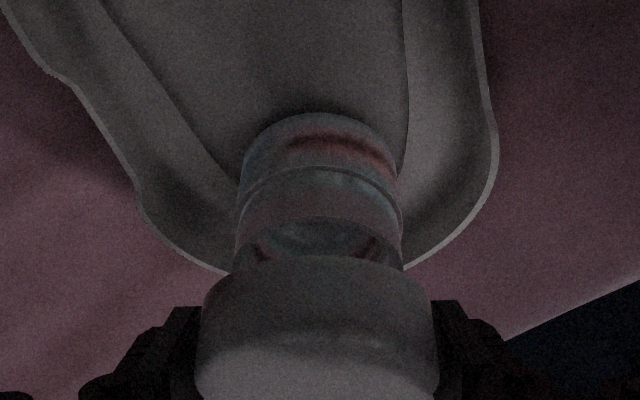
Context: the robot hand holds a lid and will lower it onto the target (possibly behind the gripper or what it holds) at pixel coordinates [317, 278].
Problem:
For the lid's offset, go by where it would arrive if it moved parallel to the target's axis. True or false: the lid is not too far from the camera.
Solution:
True
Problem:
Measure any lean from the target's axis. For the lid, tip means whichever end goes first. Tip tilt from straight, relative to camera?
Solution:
10° toward the camera.
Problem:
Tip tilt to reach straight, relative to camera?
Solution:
10° away from the camera.
